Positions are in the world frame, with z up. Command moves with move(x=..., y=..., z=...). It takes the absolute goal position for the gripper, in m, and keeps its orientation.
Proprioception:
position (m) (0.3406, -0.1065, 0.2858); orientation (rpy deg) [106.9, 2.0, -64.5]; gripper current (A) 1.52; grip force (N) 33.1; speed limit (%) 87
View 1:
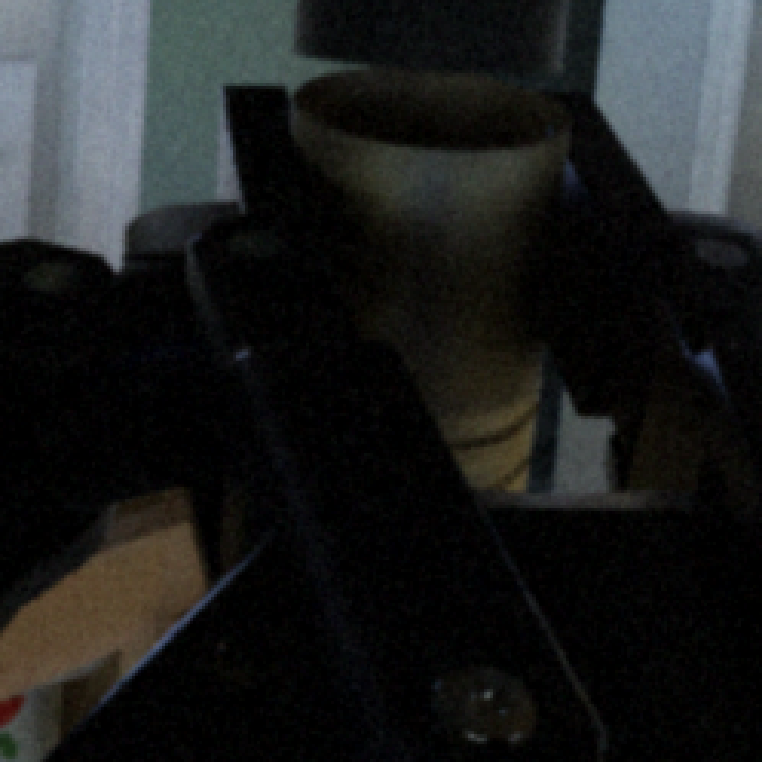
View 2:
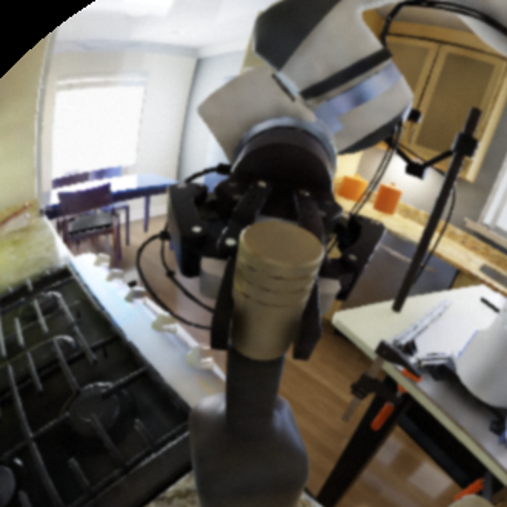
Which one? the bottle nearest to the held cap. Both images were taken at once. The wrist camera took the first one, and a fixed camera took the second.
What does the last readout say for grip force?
33.1 N

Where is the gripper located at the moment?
(0.3406, -0.1065, 0.2858)
